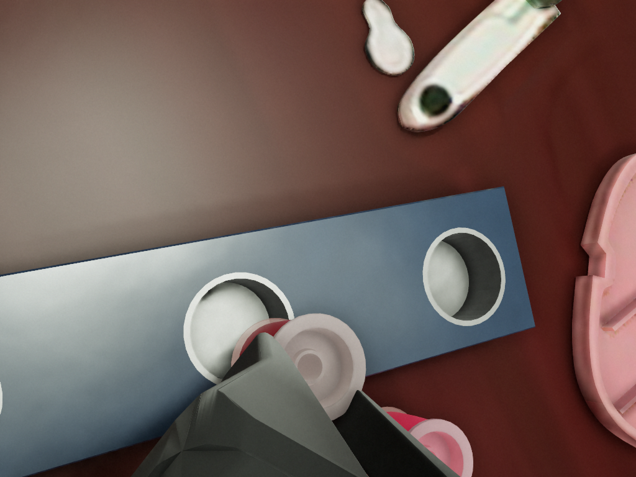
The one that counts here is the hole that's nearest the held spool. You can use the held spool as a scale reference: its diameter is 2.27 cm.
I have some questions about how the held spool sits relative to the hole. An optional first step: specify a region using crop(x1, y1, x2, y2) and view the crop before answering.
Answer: crop(110, 177, 410, 477)
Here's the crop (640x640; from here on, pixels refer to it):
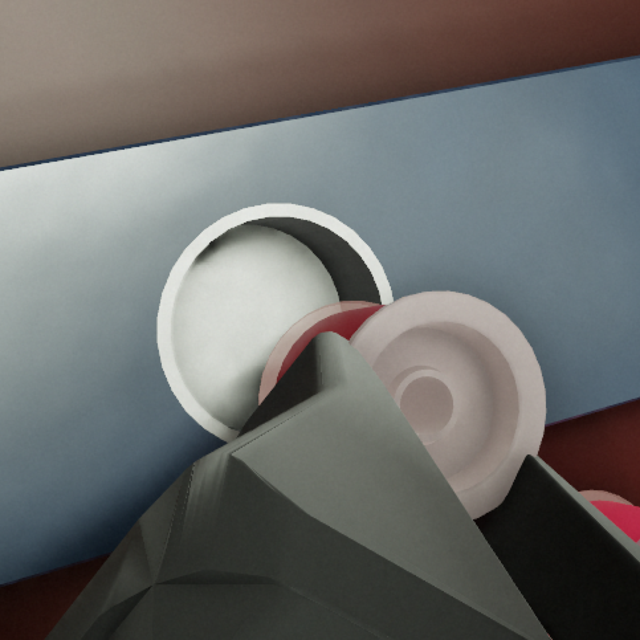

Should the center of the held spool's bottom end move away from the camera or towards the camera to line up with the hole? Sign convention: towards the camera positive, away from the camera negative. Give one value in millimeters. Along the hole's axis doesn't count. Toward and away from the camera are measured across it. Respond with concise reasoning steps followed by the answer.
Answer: Leading end at (352, 399), hole at (280, 326)
Gap along the axis ≈ 1.4 mm
Pushed straight in, it lands at (348, 398)
Its miss has a component of 76.3 px away from the camera
Scale that way ≈ 8.24 px/mm
Offset = 76.3 / 8.24 = 9.3 mm
So: 9.3

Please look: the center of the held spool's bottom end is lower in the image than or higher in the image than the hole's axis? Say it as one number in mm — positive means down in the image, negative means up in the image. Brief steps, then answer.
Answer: Leading end at (352, 399), hole at (280, 326)
Gap along the axis ≈ 1.4 mm
Pushed straight in, it lands at (348, 398)
Its miss has a component of 64.5 px down in the image
Scale that way ≈ 8.74 px/mm
Offset = 64.5 / 8.74 = 7.4 mm
So: 7.4

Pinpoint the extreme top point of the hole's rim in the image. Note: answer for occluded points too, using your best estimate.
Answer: (295, 217)

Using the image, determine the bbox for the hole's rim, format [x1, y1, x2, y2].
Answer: [170, 216, 383, 437]

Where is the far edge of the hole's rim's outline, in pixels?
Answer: (383, 338)

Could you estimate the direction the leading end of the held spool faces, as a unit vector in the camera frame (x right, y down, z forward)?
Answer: [-0.38, 0.15, 0.91]

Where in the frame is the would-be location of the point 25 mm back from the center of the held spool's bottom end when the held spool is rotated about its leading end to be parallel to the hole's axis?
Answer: (432, 414)
